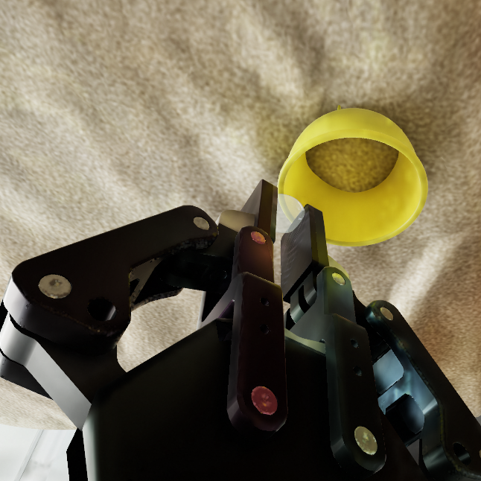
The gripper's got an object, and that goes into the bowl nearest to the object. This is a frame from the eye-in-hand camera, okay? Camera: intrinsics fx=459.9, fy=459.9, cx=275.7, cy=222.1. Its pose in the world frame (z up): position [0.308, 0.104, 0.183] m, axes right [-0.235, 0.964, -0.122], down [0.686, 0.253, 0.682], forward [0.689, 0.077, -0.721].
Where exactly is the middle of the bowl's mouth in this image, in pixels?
(350, 196)
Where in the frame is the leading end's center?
(282, 208)
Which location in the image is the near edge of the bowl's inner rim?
(359, 138)
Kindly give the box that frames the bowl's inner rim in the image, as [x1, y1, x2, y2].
[283, 137, 420, 243]
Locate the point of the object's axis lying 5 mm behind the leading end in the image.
(280, 217)
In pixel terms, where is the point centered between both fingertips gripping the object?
(279, 211)
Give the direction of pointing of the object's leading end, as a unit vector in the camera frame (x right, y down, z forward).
[0.12, -0.67, 0.73]
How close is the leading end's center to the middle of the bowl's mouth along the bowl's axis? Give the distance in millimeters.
5 mm
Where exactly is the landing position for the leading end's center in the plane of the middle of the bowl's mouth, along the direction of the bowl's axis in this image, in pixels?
(283, 200)
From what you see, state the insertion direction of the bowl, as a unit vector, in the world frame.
[0.00, 0.00, -1.00]
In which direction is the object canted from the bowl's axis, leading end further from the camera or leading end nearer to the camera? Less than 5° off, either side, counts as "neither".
neither
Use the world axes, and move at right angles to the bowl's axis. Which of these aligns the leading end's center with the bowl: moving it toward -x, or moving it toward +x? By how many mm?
-x, 11 mm
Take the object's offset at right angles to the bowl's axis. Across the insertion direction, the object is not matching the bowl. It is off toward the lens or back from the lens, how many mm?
Back from the lens, 5 mm.
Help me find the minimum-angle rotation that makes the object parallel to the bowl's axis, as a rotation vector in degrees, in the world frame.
[0, 1, 0]
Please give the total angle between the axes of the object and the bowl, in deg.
0.9°
